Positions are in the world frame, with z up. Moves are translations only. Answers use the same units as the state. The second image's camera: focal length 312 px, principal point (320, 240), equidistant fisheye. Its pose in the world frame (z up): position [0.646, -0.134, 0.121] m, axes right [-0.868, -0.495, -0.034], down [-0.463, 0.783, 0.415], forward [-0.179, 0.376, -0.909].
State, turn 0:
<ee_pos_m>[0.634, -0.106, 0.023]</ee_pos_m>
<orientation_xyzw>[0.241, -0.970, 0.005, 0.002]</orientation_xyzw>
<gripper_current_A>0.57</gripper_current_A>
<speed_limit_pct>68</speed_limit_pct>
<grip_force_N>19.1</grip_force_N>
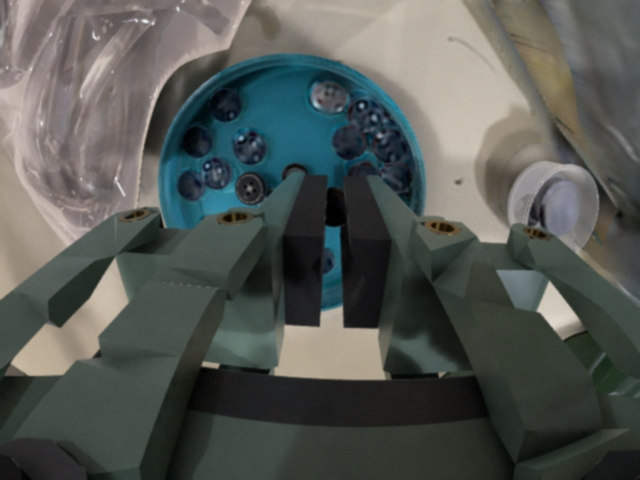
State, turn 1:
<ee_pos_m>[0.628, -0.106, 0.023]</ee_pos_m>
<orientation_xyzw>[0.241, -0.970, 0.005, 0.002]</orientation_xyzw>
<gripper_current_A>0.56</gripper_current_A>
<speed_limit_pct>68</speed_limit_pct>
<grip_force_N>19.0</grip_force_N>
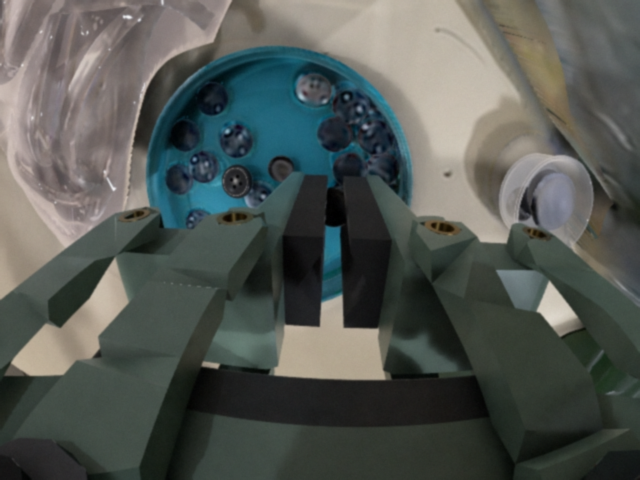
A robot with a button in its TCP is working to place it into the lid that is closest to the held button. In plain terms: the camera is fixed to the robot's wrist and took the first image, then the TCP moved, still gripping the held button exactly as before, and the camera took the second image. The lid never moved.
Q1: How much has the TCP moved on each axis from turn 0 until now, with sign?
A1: [-0.006, 0.000, 0.000]
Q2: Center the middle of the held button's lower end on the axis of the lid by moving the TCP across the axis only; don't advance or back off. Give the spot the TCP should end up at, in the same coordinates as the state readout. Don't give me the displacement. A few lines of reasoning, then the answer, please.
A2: Now at [0.628, -0.106, 0.023]
Move by [0.022, 0.008, 0.000]
x: 0.628 + 0.022 = 0.650
y: -0.106 + 0.008 = -0.098
z: 0.023 + 0.000 = 0.023
Answer: [0.650, -0.098, 0.023]
